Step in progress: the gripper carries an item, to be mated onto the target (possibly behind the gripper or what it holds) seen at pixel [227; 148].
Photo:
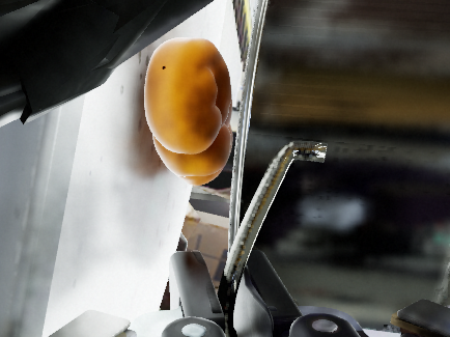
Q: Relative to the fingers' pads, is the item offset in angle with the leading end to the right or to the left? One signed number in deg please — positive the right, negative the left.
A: -68.4
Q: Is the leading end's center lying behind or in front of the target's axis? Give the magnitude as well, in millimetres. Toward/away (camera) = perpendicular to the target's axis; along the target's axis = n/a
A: Can't tell exactly from this view: probably between 9 mm in front and 1 mm behind. A closer look or another angle would help.
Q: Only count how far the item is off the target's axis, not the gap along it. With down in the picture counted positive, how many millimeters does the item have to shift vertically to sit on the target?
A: 8 mm
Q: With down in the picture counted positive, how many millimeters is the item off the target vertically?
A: -8 mm
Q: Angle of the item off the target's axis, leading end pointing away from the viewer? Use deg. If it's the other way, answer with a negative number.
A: 1.0
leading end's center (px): (268, 126)
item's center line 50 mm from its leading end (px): (432, 142)
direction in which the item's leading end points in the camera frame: [-0.95, -0.14, 0.29]
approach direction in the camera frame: [-0.95, -0.15, 0.27]
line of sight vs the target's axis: 81.5 deg
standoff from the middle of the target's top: 13 mm
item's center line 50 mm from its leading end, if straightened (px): (432, 142)
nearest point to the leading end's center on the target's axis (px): (266, 152)
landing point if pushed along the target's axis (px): (228, 123)
